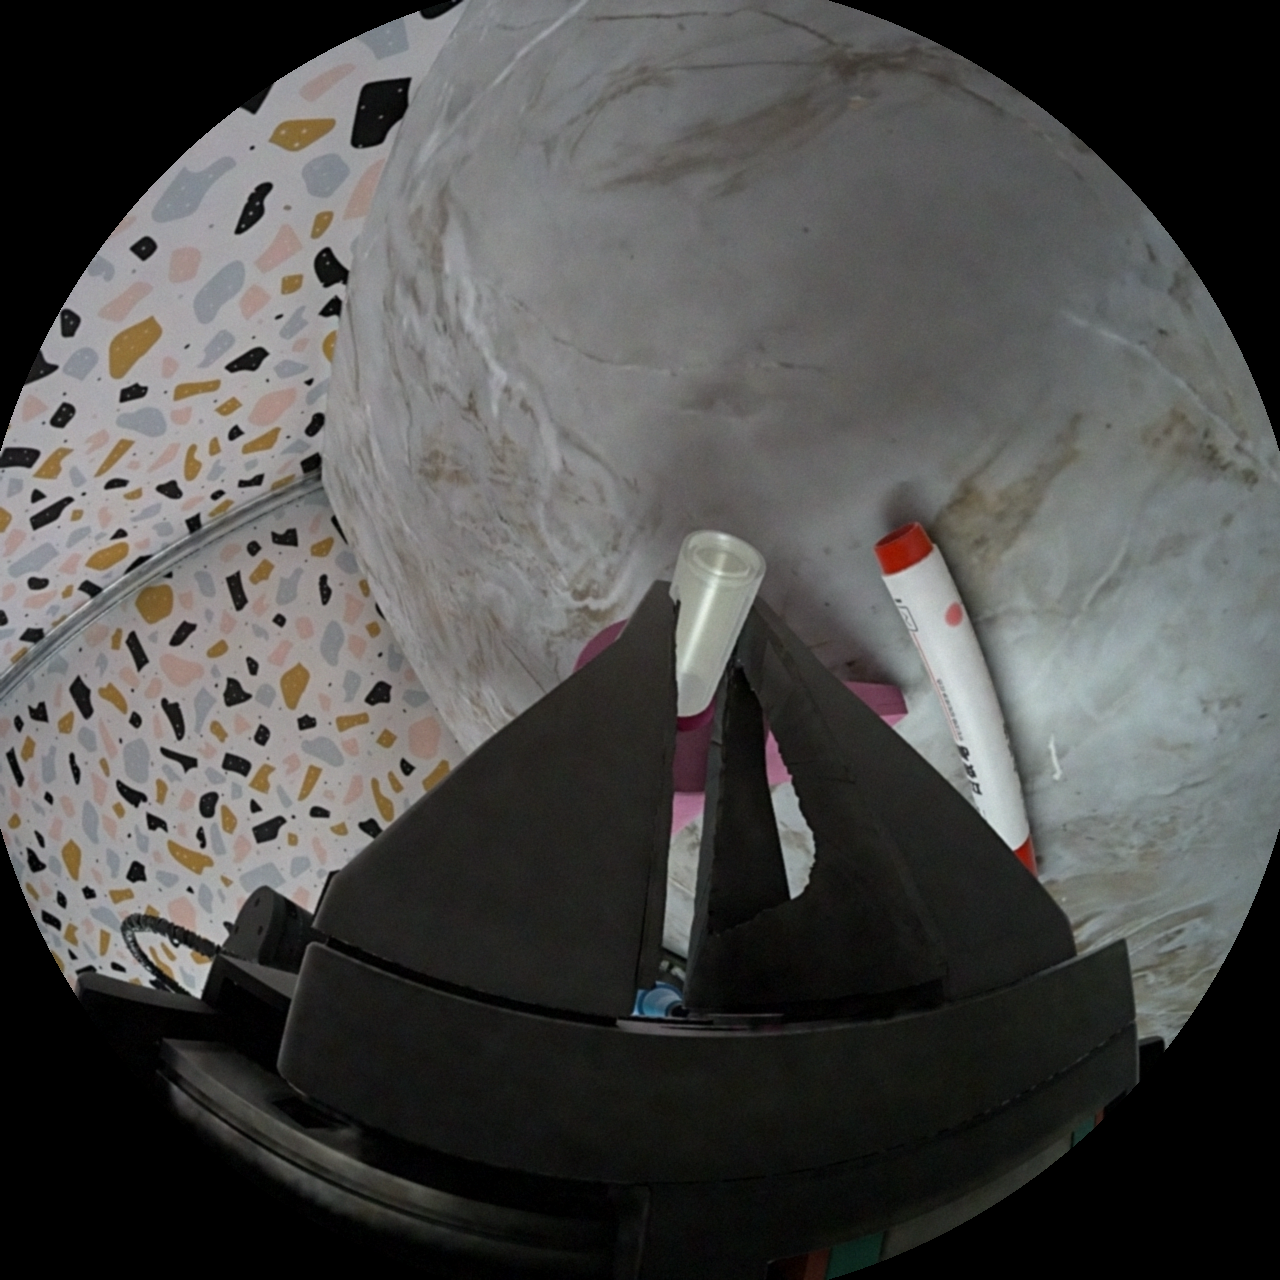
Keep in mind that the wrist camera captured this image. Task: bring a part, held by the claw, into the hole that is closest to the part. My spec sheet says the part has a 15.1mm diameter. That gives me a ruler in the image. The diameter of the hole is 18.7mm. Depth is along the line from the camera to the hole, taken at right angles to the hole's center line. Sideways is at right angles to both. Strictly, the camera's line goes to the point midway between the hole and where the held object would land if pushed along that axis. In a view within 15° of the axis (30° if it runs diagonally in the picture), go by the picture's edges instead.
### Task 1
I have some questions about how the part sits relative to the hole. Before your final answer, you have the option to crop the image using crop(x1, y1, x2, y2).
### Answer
crop(560, 550, 830, 820)
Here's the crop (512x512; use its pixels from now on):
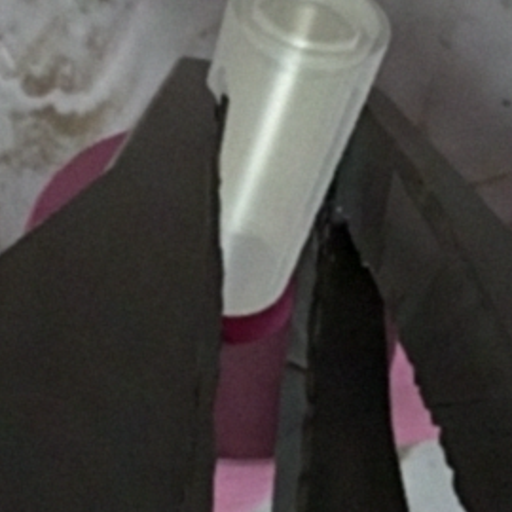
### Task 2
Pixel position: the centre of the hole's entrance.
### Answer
[221, 274]
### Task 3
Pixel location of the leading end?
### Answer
[224, 262]
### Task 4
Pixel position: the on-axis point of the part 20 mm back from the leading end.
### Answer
[267, 139]
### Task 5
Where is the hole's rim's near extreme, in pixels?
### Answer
[187, 331]
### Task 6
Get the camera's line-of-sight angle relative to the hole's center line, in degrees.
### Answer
37
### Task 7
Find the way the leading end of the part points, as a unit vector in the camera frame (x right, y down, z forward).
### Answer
[-0.15, 0.69, 0.71]
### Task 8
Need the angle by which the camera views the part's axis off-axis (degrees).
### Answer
40
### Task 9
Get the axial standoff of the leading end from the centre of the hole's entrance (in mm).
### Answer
2.3
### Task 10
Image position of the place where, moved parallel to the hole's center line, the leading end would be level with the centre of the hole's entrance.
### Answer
[218, 273]
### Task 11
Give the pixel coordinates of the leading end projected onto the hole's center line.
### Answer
[227, 263]
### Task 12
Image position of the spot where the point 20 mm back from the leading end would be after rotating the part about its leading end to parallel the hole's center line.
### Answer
[286, 155]
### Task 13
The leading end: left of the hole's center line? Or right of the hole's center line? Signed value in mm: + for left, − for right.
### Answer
0.3
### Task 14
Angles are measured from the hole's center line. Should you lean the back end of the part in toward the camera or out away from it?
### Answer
toward
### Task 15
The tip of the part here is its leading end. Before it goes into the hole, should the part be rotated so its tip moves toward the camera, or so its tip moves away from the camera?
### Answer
It should be rotated so its tip moves away from the camera.
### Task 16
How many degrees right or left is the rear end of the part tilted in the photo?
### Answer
7° left.
